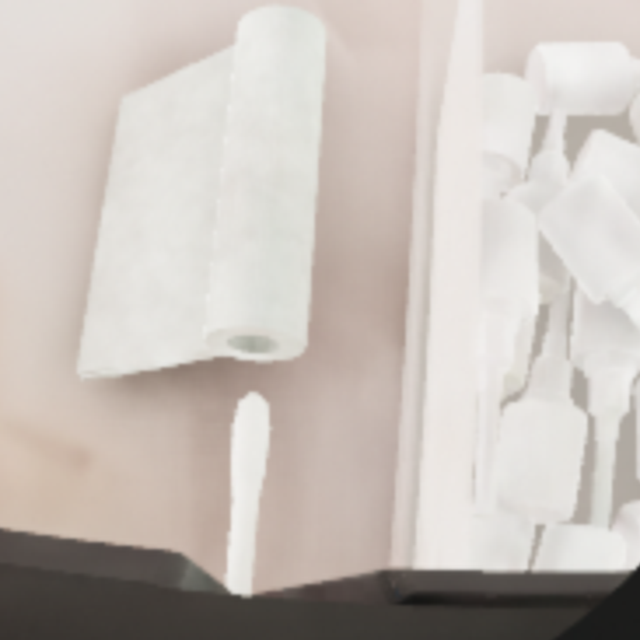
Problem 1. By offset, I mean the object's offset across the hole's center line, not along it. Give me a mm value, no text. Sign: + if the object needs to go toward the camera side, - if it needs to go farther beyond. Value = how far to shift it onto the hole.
-4.8

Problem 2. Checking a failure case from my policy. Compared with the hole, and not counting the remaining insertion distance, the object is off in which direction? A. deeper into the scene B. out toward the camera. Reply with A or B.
B

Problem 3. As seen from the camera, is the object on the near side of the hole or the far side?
near
